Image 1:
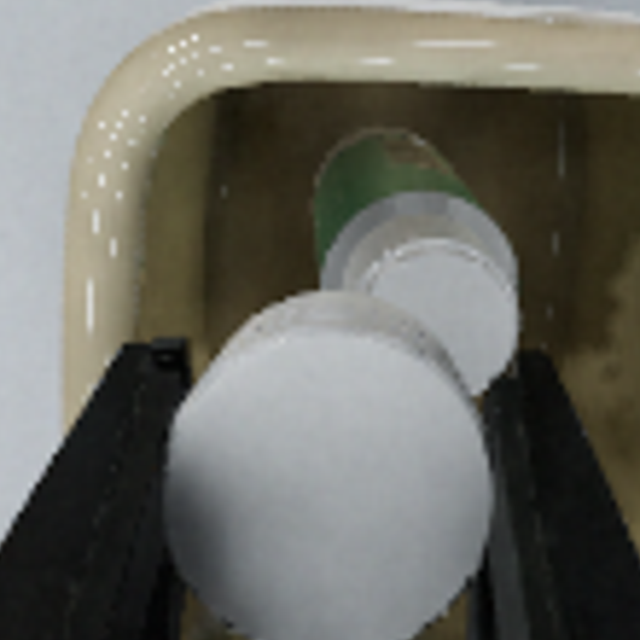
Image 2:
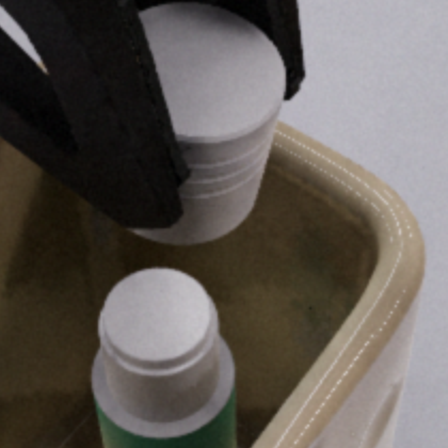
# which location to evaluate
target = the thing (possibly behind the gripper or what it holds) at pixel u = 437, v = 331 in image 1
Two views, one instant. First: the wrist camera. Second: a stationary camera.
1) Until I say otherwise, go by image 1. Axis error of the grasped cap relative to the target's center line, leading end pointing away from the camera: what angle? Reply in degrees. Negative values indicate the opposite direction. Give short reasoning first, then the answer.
If it were straight, the grasped cap would be seen about 20° from end-on
It's seen about 12° from end-on
Its back end leans 20 - 12 = 8° toward the camera, so its leading end points away from the camera
Answer: +8
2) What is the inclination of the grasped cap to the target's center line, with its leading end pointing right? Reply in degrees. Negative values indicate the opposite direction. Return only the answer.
+1
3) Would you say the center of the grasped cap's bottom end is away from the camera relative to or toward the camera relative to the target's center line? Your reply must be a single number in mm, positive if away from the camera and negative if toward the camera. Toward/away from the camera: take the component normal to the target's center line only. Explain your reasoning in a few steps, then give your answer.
Image 1: leading end at x=335, y=423, target at x=437, y=331
Image 2: leading end at x=176, y=176, target at x=157, y=312
Let g be the gap along the axis, d the offset away from image 1's camera, and s the offset to the right in image 1
s ≈ -12.2 mm
In image 1 it looks 4.5 mm out along the axis: 0.29 g + 0.95 d + 0.14 s = 4.5
In image 2 it looks 20.2 mm out along the axis: 0.54 g + 0.37 d - 0.76 s = 20.2
Solving: g = 19.9 mm, d = 0.5 mm
Answer: +0.5
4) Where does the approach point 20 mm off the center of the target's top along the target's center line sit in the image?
x=460, y=388
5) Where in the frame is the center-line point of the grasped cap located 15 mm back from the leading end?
x=331, y=462
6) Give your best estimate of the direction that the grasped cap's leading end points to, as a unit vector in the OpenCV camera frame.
[-0.02, -0.07, 1.00]
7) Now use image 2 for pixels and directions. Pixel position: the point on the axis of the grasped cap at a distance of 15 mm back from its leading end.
x=187, y=114
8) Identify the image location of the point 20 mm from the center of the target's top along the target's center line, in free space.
x=150, y=239
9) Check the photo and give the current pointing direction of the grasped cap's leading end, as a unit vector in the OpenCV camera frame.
[-0.13, 0.59, 0.80]
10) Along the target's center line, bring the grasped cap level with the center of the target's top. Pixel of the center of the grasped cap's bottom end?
x=181, y=253
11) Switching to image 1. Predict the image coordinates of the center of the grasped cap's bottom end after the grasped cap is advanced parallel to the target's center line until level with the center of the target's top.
x=329, y=359
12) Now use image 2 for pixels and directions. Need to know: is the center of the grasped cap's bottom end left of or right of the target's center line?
right
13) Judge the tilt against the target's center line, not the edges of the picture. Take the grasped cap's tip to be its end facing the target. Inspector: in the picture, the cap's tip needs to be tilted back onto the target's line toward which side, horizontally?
Right
